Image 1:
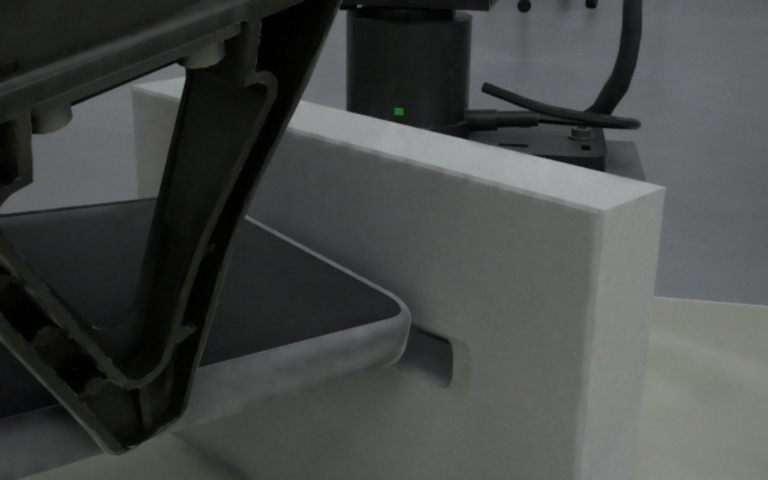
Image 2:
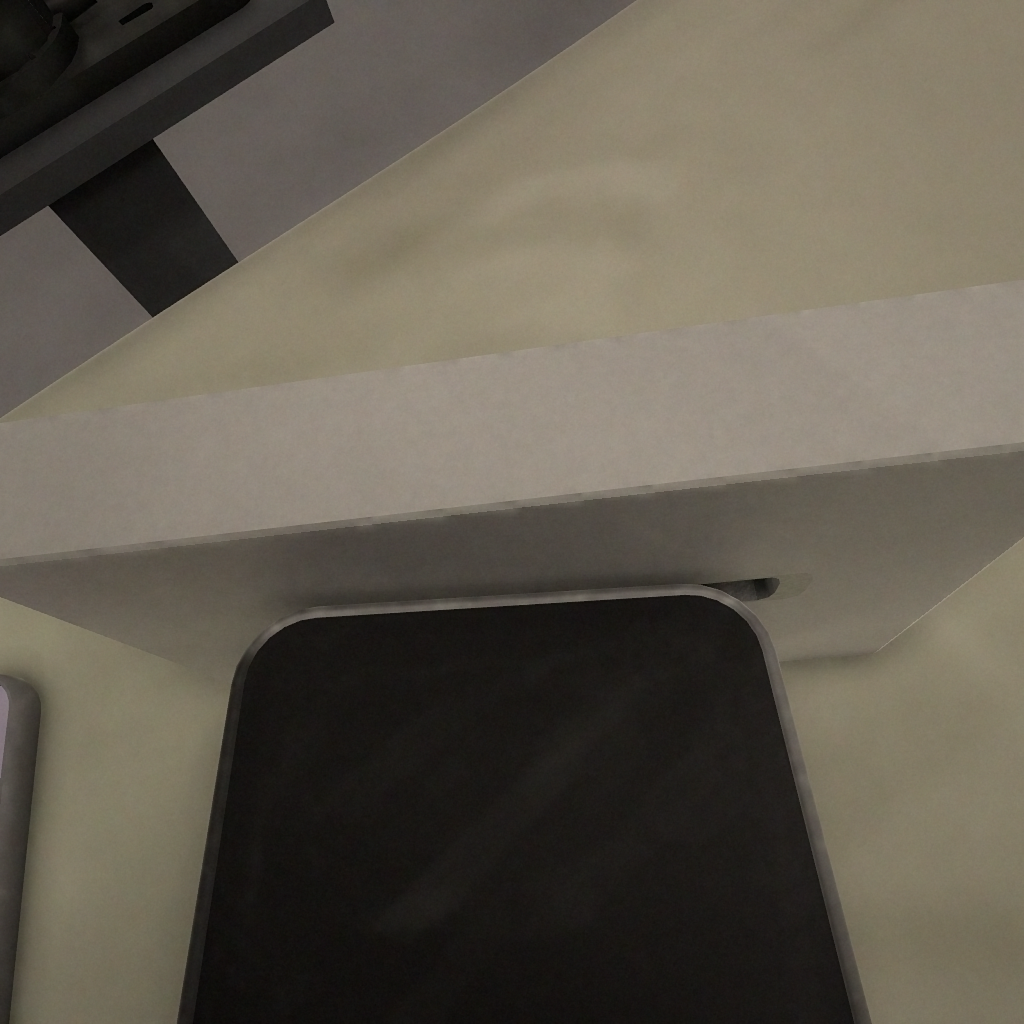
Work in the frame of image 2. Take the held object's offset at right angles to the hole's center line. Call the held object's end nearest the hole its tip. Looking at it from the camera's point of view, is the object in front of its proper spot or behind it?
front
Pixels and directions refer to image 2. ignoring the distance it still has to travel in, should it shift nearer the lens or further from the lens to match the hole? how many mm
further from the lens, 10 mm
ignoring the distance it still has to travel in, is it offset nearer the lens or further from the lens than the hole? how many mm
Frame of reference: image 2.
nearer the lens, 10 mm
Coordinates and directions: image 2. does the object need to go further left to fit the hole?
no
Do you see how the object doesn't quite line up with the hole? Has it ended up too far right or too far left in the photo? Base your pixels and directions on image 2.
It's ended up too far left.
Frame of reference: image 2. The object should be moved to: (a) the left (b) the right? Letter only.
b
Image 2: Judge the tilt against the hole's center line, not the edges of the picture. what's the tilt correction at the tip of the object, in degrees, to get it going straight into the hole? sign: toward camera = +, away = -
+7°
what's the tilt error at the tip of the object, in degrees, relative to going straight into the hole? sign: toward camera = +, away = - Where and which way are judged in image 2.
-7°
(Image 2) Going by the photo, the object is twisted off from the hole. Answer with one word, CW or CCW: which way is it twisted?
CW
